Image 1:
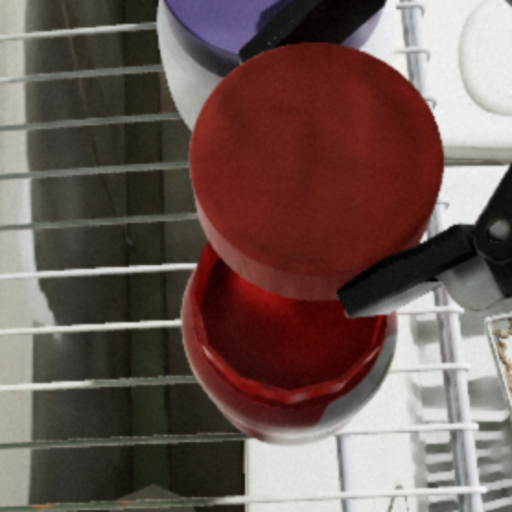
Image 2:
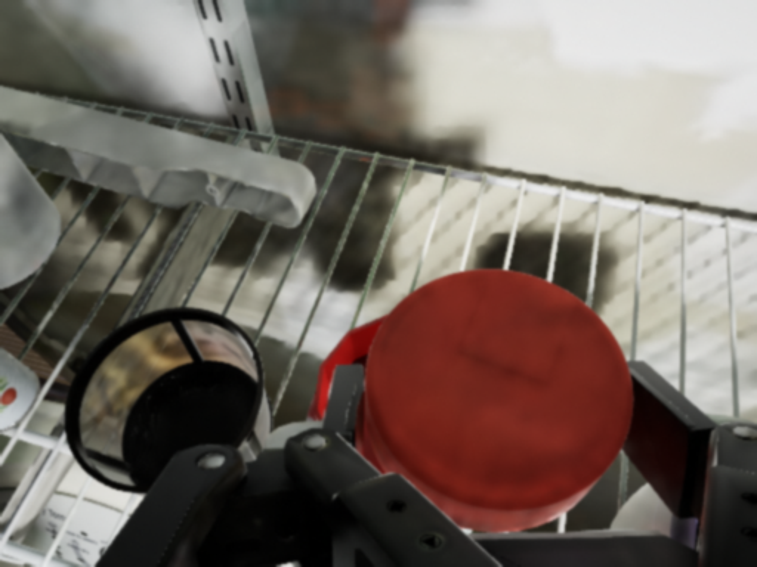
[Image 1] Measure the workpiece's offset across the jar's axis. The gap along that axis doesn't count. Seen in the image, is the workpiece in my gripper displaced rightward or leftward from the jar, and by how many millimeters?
Rightward, 3.8 mm
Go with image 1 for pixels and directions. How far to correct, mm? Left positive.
3.8 mm
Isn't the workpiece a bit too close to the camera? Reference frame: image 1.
No
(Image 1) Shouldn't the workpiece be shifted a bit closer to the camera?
Yes
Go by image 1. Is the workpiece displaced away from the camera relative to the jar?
Yes
